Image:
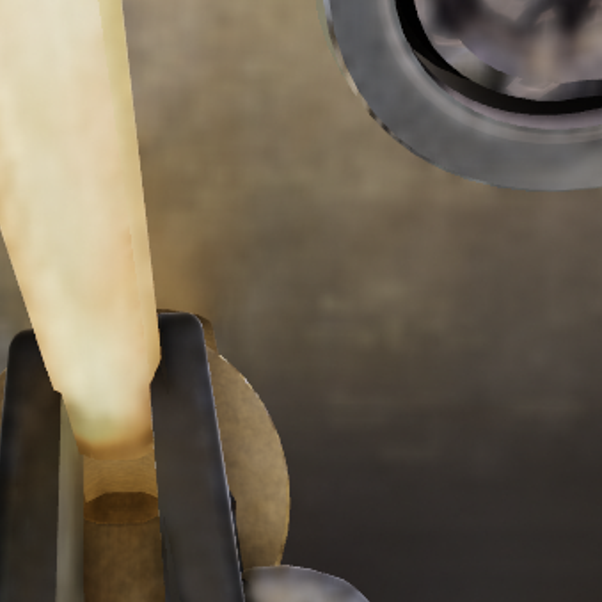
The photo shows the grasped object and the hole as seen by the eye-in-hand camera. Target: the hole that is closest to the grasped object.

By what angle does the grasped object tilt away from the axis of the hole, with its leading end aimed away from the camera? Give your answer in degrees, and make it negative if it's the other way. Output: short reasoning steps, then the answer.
If it were straight, the grasped object would be seen about 23° from end-on
It's seen about 24° from end-on
Its tail end leans 24 - 23 = 1° away from the camera, so its leading end points towards the camera
Answer: -1

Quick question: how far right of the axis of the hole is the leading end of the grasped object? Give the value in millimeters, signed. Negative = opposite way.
0.9

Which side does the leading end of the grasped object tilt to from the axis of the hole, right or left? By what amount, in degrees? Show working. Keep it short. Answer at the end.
Leading end at [116, 419]
50 mm back along its center line: [73, 152]
If it were straight, that would be at [80, 159]
The difference has a component of 5.8 px left
At about 12.34 px/mm, that's 5.8 / 12.34 = 0.5 mm
Its tail end leans asin(0.5 / 50) = 1° that way, so its leading end points right
Answer: 1° right

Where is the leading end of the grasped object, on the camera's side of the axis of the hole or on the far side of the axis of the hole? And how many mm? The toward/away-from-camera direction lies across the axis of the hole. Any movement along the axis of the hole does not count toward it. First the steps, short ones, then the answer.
Leading end at [116, 419], hole at [117, 471]
Gap along the axis ≈ 7.8 mm
Pushed straight in, it lands at [120, 443]
Its miss has a component of 26.9 px away from the camera
Scale that way ≈ 7.83 px/mm
Offset = 26.9 / 7.83 = 3.4 mm
Answer: 3.4 mm to the far side

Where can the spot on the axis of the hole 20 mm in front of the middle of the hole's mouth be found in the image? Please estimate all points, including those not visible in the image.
[106, 405]

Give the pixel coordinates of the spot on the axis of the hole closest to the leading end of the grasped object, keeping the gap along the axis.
[113, 448]
